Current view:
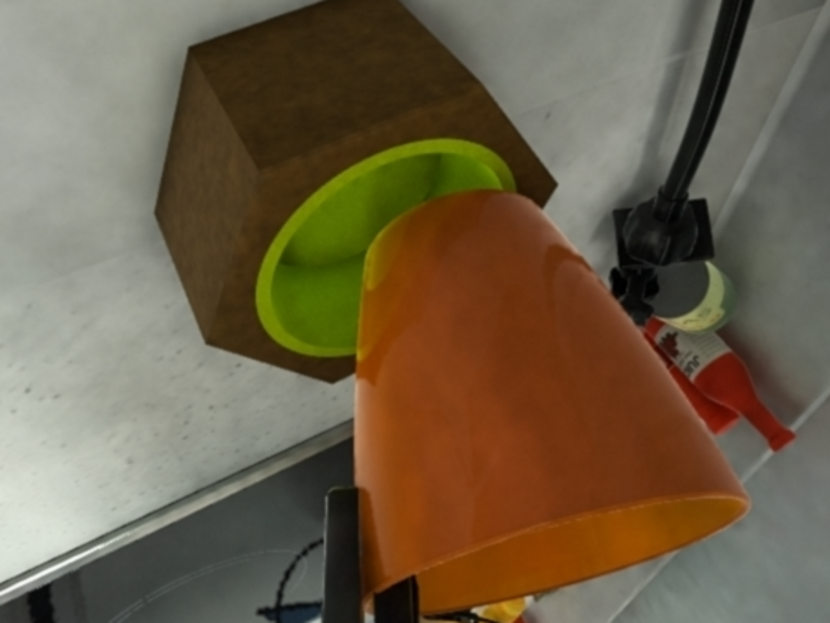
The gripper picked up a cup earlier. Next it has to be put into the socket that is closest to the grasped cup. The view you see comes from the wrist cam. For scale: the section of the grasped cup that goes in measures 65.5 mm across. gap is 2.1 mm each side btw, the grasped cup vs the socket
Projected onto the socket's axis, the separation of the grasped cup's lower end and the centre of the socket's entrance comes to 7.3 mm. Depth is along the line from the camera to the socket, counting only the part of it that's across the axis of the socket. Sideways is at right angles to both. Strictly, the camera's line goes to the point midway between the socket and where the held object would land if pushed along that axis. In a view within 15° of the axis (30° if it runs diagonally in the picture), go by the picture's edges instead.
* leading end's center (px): (455,249)
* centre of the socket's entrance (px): (395,260)
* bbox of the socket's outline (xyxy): [270, 153, 505, 347]

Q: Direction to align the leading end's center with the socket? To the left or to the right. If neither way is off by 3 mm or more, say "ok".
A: left

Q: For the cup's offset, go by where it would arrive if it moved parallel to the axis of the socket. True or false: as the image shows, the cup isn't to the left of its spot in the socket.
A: True

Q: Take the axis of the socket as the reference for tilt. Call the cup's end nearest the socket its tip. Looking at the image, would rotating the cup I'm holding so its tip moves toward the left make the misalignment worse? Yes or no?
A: No
